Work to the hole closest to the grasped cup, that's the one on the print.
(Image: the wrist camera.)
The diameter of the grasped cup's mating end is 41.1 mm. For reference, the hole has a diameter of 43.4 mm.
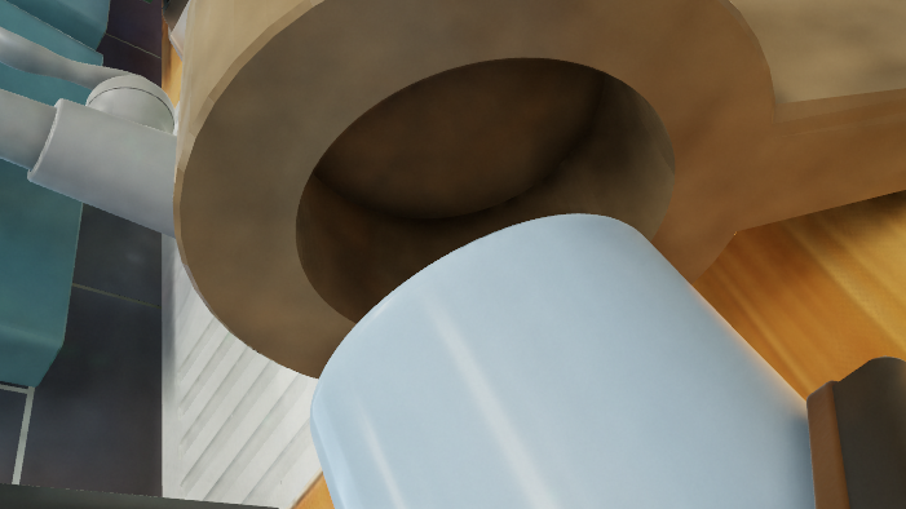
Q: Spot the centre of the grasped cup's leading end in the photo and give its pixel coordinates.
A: [486, 345]
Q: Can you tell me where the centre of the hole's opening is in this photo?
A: [491, 223]
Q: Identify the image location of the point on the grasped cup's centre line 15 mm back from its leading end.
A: [563, 473]
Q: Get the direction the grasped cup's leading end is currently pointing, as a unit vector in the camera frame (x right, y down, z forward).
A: [-0.46, -0.69, 0.56]
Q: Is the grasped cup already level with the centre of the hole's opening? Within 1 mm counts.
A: no
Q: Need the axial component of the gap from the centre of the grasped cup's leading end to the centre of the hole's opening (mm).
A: 15.1 mm
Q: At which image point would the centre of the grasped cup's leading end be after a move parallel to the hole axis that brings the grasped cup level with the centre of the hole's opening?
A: [456, 239]
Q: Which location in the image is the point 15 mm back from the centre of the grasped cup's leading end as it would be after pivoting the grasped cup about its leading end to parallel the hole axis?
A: [524, 481]
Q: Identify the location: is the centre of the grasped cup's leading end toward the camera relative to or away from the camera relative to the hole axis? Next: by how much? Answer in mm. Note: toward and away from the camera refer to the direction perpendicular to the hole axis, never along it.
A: away, 0.8 mm
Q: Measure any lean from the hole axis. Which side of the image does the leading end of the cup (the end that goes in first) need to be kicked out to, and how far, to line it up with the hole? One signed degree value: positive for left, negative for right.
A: -14°
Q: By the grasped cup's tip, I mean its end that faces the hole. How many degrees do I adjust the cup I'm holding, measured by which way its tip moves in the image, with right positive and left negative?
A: 14°
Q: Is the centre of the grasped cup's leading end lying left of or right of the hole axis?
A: left
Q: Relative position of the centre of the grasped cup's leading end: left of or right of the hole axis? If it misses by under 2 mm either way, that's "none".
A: left
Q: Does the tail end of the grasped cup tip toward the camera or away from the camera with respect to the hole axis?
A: away
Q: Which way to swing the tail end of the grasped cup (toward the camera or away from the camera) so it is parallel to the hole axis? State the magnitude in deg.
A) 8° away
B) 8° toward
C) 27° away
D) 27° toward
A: B
